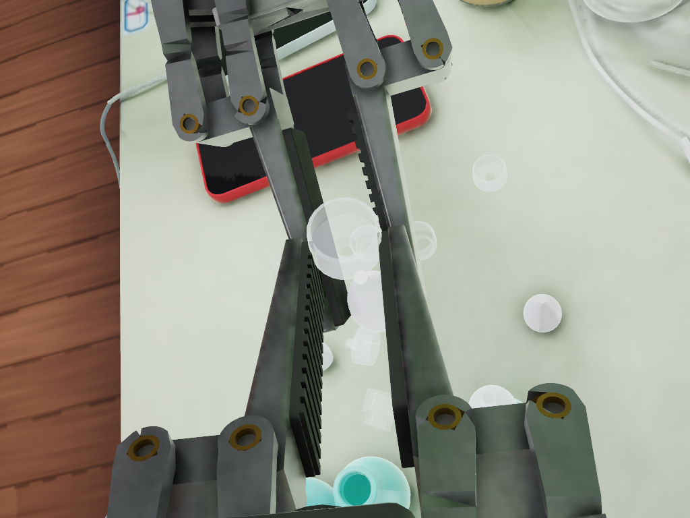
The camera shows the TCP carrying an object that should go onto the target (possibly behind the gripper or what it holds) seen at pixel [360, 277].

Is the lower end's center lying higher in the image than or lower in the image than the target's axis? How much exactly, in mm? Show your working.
Lower end at (348, 255), target at (360, 277)
Gap along the axis ≈ 17.4 mm
Pushed straight on, it lands at (362, 277)
Its miss has a component of 0.4 px toward the bottom of the picture
Scale that way ≈ 3.03 px/mm
Offset = 0.4 / 3.03 = 0.1 mm
Final answer: 0.1 mm lower
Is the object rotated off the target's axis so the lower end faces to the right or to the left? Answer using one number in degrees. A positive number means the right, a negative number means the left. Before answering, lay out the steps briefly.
Lower end at (348, 255)
10 mm back along its center line: (345, 240)
If it were straight, that would be at (338, 240)
The difference has a component of 6.5 px to the right
At about 3.59 px/mm, that's 6.5 / 3.59 = 1.8 mm
Its back end leans asin(1.8 / 10) = 10° that way, so its lower end points to the left
Final answer: -10
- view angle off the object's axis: 24 deg
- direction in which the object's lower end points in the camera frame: [0.08, 0.39, 0.91]
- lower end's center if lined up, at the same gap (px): (345, 255)
